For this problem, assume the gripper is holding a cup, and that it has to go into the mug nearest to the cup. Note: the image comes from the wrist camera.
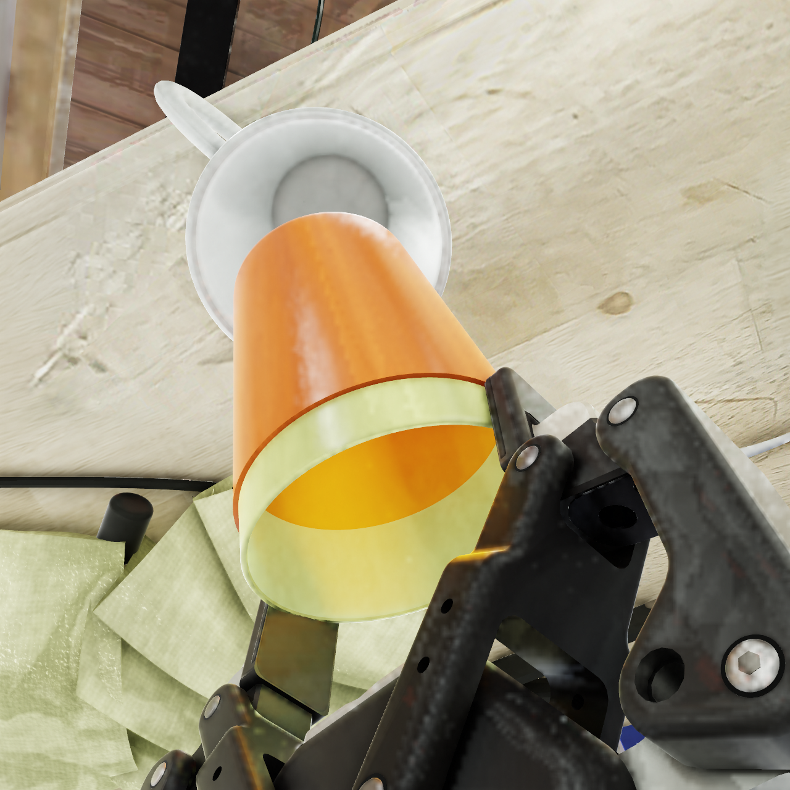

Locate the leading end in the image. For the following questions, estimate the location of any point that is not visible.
(323, 288)
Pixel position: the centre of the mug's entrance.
(319, 250)
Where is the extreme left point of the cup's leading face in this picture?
(235, 301)
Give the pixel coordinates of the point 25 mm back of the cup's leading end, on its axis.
(339, 335)
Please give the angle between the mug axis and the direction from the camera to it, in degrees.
10°
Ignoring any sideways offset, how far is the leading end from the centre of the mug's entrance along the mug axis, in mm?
Can't tell exactly when looking along the axis: probably 10 to 36 mm. A side view would help.
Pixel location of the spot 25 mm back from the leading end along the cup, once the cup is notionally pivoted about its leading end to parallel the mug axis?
(320, 306)
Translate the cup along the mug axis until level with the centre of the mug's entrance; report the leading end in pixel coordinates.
(325, 278)
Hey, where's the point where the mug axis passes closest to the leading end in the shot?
(317, 258)
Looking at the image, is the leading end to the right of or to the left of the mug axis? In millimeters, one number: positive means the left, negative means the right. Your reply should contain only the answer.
-2
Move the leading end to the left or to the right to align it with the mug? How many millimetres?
left, 2 mm
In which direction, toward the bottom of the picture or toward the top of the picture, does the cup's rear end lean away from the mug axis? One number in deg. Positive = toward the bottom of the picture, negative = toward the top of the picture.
23
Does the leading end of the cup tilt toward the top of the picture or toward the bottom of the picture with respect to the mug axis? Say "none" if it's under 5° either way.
up
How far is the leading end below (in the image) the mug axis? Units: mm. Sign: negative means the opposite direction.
10
